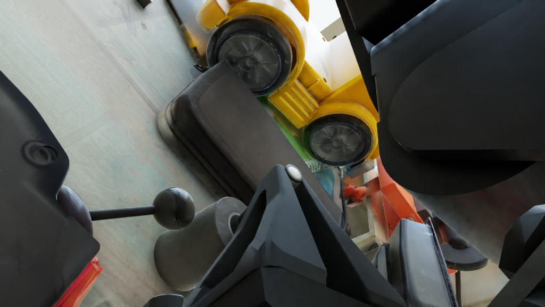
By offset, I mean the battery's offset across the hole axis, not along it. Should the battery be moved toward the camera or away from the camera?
toward the camera
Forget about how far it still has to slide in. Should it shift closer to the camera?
Yes
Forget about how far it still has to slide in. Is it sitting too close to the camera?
No
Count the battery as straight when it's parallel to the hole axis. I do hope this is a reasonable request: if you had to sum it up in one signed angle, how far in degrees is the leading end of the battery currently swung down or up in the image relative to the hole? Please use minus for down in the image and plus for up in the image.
-13.6°
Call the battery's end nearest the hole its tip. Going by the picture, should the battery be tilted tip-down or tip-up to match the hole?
tip-up
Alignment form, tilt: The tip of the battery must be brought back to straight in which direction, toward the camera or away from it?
The tip must be brought back 9.4° toward the camera.
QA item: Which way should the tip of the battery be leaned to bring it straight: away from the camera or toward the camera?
The tip should be leaned 9.4° toward the camera.
